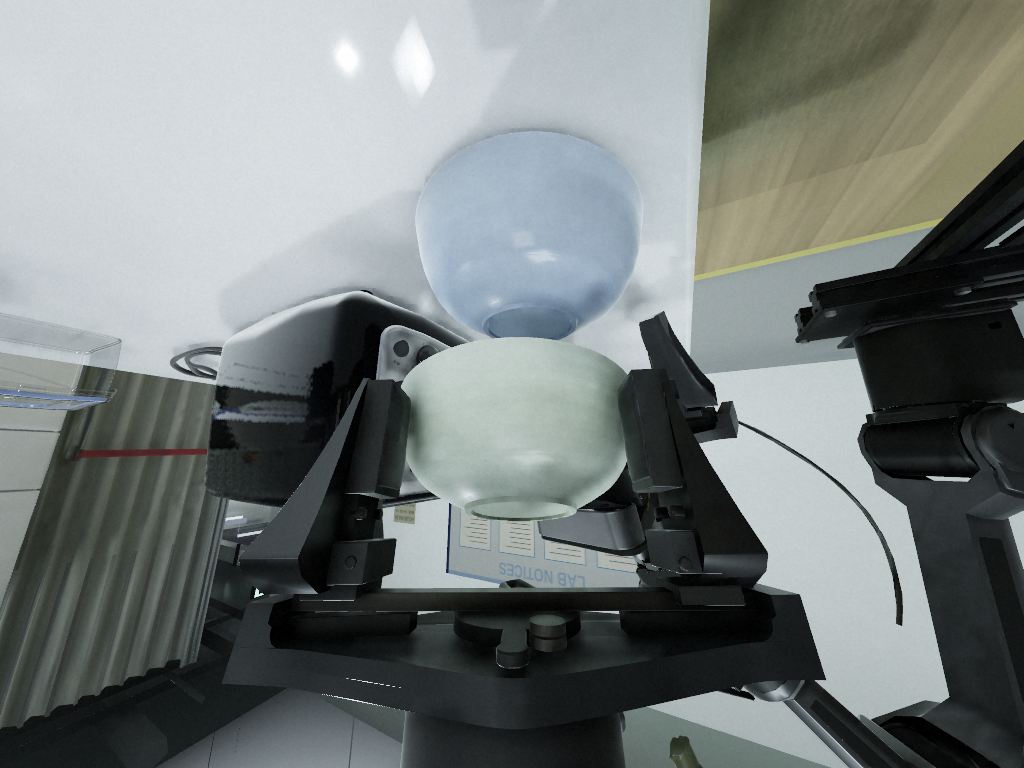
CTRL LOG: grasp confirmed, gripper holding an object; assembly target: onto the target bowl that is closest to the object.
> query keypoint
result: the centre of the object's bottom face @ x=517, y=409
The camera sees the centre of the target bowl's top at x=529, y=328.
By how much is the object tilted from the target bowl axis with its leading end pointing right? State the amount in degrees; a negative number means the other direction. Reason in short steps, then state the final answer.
Leading end at x=517, y=409
50 mm back along its center line: x=518, y=498
If it were straight, that would be at x=517, y=500
The difference has a component of 1.5 px right
At about 1.9 px/mm, that's 1.5 / 1.9 = 0.8 mm
Its back end leans asin(0.8 / 50) = 1° that way, so its leading end points left
So: -1
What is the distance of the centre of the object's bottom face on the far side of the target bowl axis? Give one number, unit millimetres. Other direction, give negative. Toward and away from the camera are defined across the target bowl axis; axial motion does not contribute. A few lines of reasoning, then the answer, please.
Leading end at x=517, y=409, target bowl at x=529, y=328
Gap along the axis ≈ 44.9 mm
Pushed straight on, it lands at x=516, y=338
Its miss has a component of 9.2 px away from the camera
Scale that way ≈ 0.65 px/mm
Offset = 9.2 / 0.65 = 14.2 mm
So: +14.2
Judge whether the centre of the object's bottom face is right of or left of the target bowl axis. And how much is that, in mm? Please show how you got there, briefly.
Leading end at x=517, y=409, target bowl at x=529, y=328
Gap along the axis ≈ 44.9 mm
Pushed straight on, it lands at x=516, y=338
Its miss has a component of 12.9 px left
Scale that way ≈ 1.67 px/mm
Offset = 12.9 / 1.67 = 7.7 mm
So: left, 7.7 mm
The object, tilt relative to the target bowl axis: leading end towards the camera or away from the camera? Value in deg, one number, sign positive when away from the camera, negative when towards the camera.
+19
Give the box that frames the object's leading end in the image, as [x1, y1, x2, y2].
[400, 334, 632, 449]
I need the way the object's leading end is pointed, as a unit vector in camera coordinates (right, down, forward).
[-0.01, -0.84, 0.54]
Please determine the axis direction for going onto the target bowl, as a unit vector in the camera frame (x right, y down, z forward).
[0.00, -0.97, 0.23]
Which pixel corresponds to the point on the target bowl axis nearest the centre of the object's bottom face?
x=530, y=406
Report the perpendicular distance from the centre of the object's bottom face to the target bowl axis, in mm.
16.1 mm
